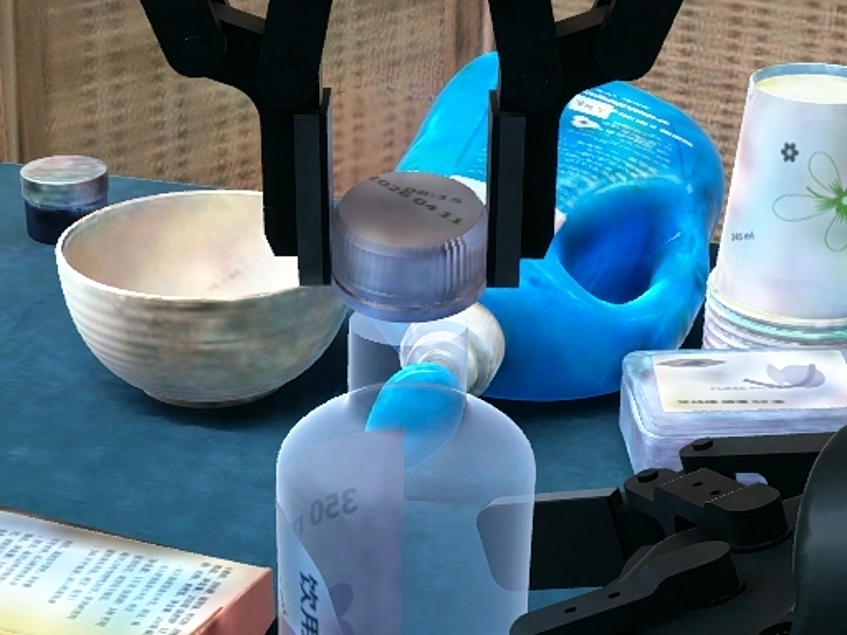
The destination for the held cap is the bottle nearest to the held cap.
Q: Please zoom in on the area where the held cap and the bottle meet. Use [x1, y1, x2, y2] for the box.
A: [280, 120, 550, 390]
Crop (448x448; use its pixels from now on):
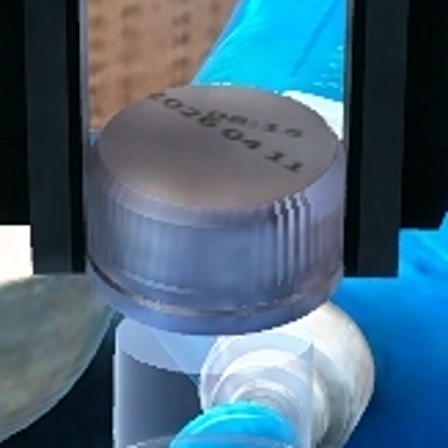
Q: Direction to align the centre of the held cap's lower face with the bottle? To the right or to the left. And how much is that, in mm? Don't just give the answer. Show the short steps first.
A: Bottom at [216, 262], bottle at [214, 334]
Gap along the axis ≈ 7.7 mm
Pushed straight on, it lands at [215, 318]
Its miss has a component of 1.3 px to the right
Scale that way ≈ 7.88 px/mm
Offset = 1.3 / 7.88 = 0.2 mm
Final answer: left, 0.2 mm
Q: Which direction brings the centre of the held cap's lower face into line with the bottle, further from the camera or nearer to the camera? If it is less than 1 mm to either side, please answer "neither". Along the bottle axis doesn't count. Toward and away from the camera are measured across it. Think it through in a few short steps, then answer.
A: Bottom at [216, 262], bottle at [214, 334]
Gap along the axis ≈ 7.7 mm
Pushed straight on, it lands at [215, 318]
Its miss has a component of 15.4 px further from the camera
Scale that way ≈ 3.12 px/mm
Offset = 15.4 / 3.12 = 4.9 mm
Final answer: nearer
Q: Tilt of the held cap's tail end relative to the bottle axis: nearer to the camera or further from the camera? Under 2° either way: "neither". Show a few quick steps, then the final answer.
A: If it were straight, the held cap would be seen about 68° from end-on
It's seen about 56° from end-on
Its tail end leans 68 - 56 = 12° nearer to the camera, so its bottom points further from the camera
Final answer: nearer
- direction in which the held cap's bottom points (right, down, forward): [0.00, 0.82, 0.57]
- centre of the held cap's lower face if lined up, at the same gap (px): [214, 277]
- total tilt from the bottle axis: 12°
